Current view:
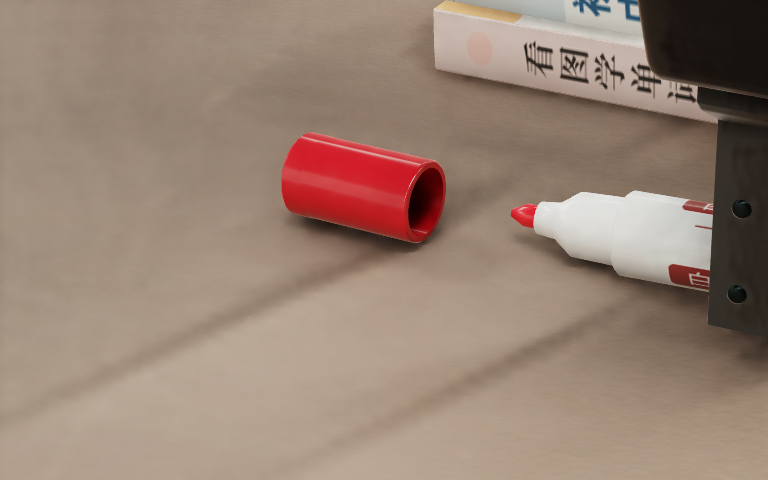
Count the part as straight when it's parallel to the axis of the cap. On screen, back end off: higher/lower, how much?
Higher, 3.0°
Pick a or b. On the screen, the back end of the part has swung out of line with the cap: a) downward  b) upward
b
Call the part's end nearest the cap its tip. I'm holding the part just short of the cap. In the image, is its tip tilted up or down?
Down
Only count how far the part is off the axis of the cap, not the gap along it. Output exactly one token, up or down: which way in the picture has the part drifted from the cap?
up
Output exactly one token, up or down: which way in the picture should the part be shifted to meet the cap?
down
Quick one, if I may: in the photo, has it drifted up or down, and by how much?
Up, 1.8 mm
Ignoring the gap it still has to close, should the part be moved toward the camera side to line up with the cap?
Yes
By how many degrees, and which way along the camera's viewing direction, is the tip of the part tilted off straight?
2.3° toward the camera
